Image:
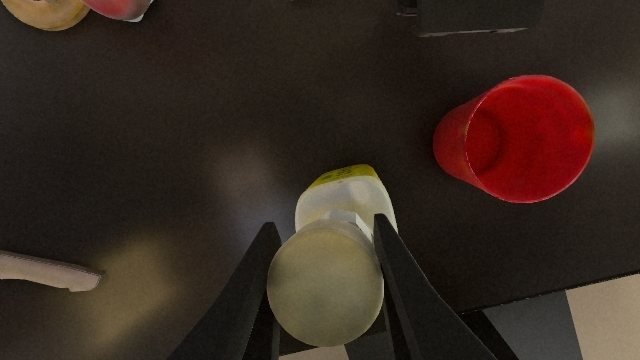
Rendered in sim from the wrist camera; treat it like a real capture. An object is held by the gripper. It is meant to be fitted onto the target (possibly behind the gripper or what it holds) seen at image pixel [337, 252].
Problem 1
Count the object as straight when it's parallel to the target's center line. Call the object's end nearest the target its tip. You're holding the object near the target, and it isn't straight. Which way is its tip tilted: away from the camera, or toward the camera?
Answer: away
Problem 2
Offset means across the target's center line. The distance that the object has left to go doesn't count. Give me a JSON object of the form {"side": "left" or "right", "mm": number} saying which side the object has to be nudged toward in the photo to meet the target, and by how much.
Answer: {"side": "right", "mm": 2}
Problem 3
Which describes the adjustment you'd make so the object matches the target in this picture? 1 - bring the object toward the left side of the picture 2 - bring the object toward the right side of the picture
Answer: 2
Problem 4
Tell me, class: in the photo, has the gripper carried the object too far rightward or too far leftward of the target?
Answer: It has carried it too far leftward.
